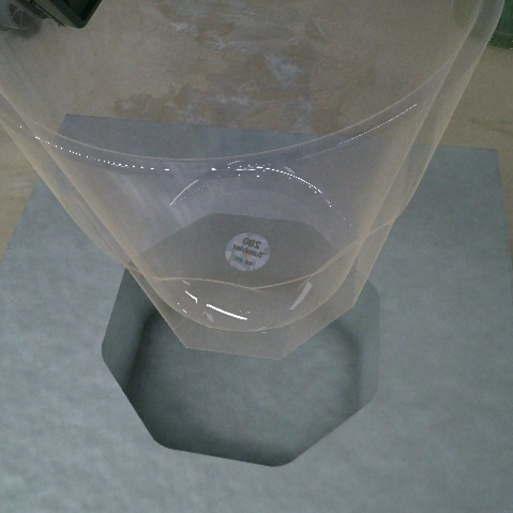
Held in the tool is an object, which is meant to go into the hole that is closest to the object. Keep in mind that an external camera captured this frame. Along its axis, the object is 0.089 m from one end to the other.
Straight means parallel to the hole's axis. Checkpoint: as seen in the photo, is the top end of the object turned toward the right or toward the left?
left
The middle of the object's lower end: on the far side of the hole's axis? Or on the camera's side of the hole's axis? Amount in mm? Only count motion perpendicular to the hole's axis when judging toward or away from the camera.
Far side, 19.6 mm
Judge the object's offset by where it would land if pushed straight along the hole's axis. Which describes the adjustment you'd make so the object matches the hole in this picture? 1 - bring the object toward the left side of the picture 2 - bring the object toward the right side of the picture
1
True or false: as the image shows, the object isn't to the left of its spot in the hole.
True
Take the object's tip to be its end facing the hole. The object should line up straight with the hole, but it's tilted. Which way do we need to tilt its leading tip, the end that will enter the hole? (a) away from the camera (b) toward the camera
b
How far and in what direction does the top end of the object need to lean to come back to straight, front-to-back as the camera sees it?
2.8° away from the camera
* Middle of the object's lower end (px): [248, 257]
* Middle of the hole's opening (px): [241, 322]
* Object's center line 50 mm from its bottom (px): [235, 137]
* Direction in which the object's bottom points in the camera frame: [0.13, 0.51, 0.85]
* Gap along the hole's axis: 2.6 mm
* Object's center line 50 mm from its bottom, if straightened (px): [248, 128]
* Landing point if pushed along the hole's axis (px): [248, 262]
